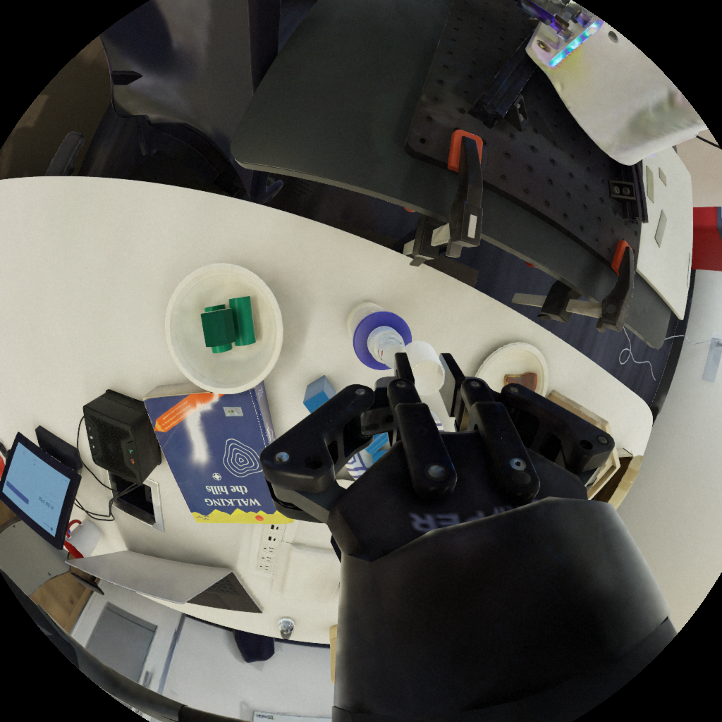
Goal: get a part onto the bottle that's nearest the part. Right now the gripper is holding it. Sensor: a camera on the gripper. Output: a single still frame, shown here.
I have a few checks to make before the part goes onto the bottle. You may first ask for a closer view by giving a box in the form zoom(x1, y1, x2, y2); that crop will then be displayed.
zoom(360, 310, 460, 410)
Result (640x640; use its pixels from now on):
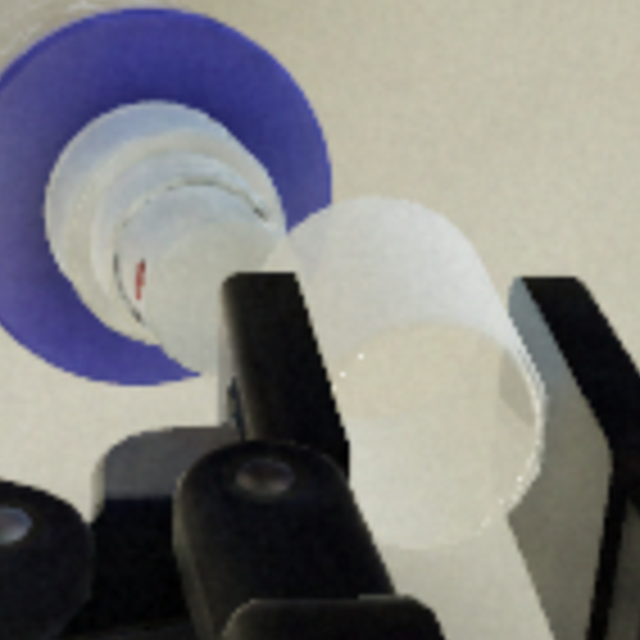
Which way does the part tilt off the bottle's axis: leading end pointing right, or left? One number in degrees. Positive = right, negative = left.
6.2
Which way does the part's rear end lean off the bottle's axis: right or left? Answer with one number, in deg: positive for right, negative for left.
-6.2
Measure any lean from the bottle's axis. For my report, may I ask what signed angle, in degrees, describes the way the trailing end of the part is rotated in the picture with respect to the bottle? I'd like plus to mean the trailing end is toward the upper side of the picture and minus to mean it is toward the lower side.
-4.6°
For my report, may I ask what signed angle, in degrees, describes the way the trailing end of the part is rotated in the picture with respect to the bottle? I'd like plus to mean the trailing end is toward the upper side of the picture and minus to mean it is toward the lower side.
-4.6°
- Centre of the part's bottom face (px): (371, 314)
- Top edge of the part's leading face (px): (378, 197)
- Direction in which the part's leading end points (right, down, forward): [0.03, -0.34, 0.94]
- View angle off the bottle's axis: 18.5 degrees
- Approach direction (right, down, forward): [-0.08, -0.26, 0.96]
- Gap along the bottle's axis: 11 mm
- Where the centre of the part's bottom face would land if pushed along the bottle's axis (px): (344, 289)
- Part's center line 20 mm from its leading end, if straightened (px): (430, 371)
